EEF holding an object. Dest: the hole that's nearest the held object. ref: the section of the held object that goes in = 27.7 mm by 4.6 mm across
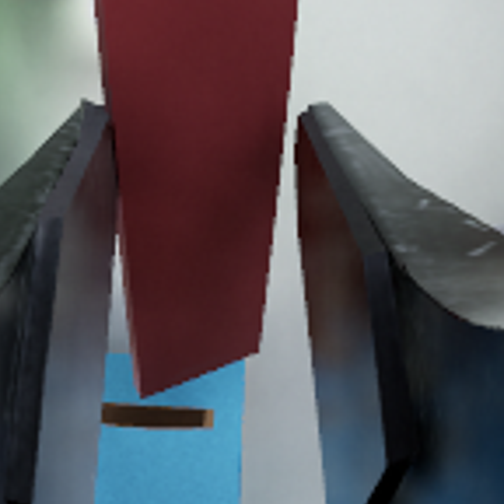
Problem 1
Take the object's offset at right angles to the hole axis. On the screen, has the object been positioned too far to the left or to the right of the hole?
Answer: It has been positioned too far to the right.
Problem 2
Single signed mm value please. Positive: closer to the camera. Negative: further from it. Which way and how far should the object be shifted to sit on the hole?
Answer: -4.9
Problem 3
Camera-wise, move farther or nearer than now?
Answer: Farther
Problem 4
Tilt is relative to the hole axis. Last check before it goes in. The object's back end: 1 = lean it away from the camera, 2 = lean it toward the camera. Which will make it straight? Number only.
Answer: 1
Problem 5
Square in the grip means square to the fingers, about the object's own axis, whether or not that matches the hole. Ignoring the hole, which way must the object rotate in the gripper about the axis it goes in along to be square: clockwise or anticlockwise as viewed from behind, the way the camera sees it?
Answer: clockwise
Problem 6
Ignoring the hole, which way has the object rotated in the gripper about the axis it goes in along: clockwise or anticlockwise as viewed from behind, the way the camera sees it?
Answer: anticlockwise
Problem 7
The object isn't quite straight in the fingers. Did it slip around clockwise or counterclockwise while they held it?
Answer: It slipped around counterclockwise, 24 degrees.
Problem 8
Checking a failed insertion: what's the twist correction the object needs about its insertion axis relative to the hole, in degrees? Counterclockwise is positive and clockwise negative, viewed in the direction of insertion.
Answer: -28°
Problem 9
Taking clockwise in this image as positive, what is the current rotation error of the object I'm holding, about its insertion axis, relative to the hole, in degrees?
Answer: -28°
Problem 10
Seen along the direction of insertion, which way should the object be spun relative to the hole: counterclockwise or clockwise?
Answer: It should be spun clockwise.
